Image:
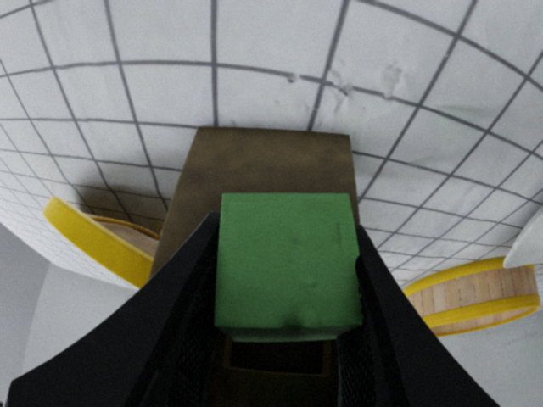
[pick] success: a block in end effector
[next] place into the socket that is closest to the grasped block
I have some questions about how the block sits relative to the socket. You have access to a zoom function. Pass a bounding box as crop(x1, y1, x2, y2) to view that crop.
crop(160, 140, 410, 390)
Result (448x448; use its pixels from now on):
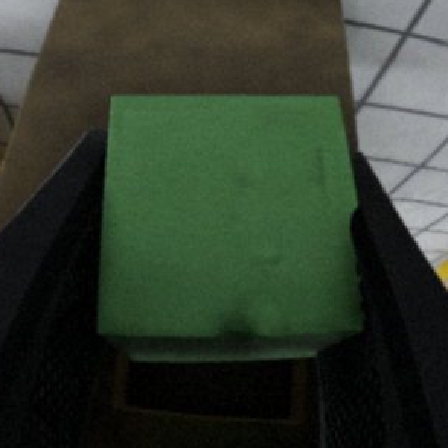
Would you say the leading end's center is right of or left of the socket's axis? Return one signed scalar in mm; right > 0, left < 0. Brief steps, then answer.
Leading end at (223,270), socket at (215,324)
Gap along the axis ≈ 0.5 mm
Pushed straight in, it lands at (222,271)
Its miss has a component of 8.4 px right
Scale that way ≈ 5.37 px/mm
Offset = 8.4 / 5.37 = 1.6 mm
=> 1.6
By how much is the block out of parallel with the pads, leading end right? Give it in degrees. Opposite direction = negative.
-1
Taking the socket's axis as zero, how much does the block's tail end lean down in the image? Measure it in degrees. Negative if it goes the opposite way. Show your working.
Leading end at (223,270)
30 mm back along its center line: (233,210)
If it were straight, that would be at (231,214)
The difference has a component of 4.0 px up in the image
At about 6.94 px/mm, that's 4.0 / 6.94 = 0.6 mm
Its tail end leans asin(0.6 / 30) = 1° that way, so its leading end points down in the image
=> -1
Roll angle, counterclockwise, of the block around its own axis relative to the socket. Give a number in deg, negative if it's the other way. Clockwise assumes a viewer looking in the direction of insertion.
6
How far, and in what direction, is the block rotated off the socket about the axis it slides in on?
6 degrees counterclockwise
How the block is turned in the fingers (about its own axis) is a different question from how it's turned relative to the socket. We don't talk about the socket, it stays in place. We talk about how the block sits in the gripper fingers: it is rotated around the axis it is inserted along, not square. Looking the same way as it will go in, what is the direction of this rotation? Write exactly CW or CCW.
CCW
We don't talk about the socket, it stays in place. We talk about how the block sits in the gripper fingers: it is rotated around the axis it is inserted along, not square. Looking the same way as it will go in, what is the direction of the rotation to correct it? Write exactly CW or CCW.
CW
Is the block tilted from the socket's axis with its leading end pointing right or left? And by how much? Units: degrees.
1 degree left
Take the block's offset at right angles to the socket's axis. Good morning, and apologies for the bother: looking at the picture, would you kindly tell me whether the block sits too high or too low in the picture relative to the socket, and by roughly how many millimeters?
Too high, by 10.3 mm
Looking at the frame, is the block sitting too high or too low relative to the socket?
Too high
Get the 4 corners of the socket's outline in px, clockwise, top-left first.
(135,227), (309,239), (303,423), (110,408)
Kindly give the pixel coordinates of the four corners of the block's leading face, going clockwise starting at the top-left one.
(137,188), (300,186), (317,356), (131,362)
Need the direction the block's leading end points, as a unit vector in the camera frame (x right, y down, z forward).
[0.00, 0.56, 0.83]
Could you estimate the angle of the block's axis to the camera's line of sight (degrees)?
16
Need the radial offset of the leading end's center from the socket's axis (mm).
10.4
